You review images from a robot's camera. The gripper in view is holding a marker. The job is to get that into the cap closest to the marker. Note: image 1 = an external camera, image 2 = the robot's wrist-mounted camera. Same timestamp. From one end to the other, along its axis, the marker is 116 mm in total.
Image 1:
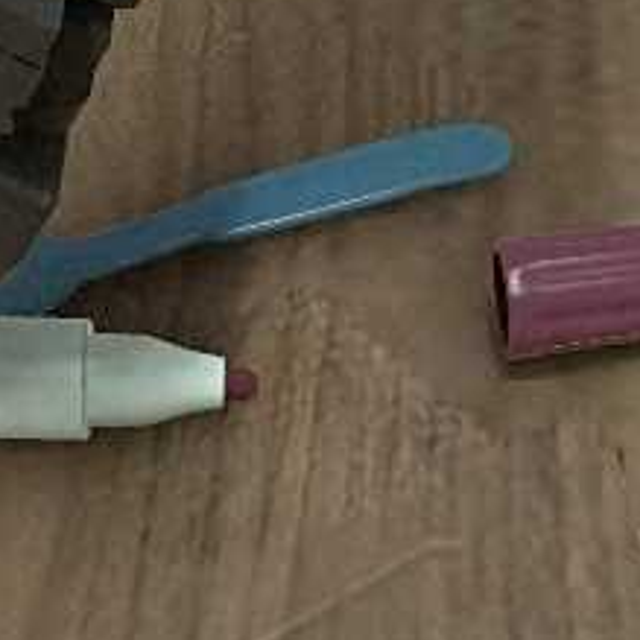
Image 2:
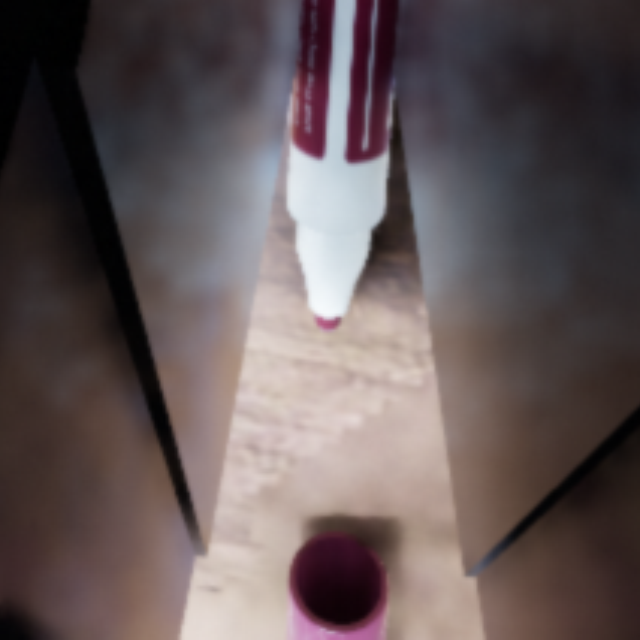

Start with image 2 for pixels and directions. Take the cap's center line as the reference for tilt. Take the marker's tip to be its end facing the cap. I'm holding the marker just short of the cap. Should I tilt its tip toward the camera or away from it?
Toward the camera.
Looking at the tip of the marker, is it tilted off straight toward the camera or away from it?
Away
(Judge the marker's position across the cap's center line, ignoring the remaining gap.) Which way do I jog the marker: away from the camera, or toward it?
toward
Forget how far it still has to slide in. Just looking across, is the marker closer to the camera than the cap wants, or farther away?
farther away
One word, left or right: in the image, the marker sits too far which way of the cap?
left
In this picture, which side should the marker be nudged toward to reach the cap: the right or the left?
It should be nudged toward the right.
